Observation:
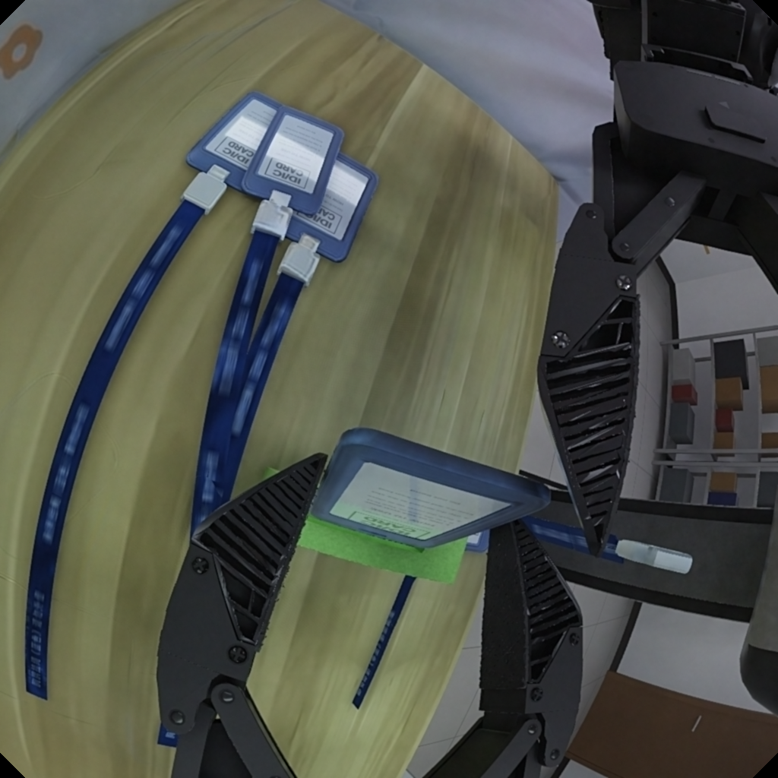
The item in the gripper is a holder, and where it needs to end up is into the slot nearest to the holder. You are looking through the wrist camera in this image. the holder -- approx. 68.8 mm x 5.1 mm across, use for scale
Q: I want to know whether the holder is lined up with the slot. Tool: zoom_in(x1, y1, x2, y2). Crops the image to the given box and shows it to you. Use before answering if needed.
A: zoom_in(150, 368, 560, 778)
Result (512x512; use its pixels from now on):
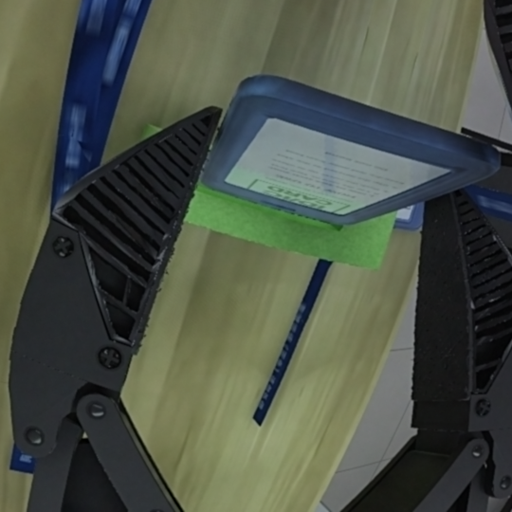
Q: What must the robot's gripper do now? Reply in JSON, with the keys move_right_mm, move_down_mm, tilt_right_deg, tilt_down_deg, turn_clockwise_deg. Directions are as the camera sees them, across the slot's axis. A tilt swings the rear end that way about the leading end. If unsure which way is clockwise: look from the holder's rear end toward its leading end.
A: {"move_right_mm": -2.5, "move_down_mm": -0.4, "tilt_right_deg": -5, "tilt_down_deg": 19, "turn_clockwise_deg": 0}
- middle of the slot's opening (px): [267, 200]
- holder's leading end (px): [274, 203]
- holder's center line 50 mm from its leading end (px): [310, 180]
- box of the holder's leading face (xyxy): [206, 177, 340, 225]
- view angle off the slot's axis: 13°
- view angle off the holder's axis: 16°
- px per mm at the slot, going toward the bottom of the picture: 2.2
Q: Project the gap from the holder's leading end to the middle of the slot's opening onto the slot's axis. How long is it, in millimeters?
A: Can't tell exactly when looking along the axis: roughly 0 to 13 mm. A side view would help.
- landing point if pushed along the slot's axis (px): [273, 201]
